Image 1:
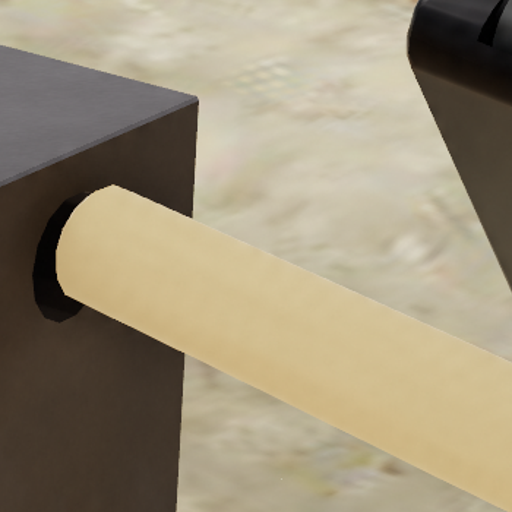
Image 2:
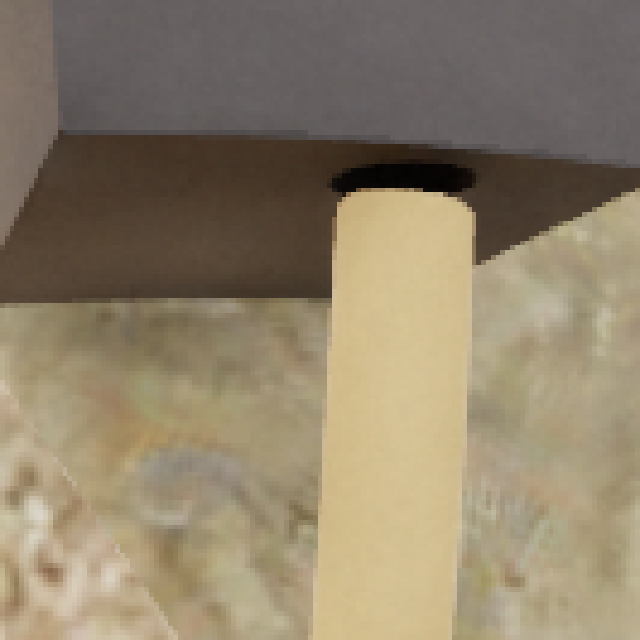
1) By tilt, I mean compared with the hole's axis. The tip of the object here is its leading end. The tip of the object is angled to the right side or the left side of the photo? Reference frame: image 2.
It is angled to the right side.

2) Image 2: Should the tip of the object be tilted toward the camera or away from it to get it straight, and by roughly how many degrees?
Away from the camera, 5°

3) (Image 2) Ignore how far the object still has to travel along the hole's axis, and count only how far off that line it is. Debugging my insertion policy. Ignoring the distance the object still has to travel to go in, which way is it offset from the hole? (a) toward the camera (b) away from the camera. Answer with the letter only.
a

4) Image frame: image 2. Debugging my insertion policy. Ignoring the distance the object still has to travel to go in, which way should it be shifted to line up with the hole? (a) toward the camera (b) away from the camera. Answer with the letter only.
b
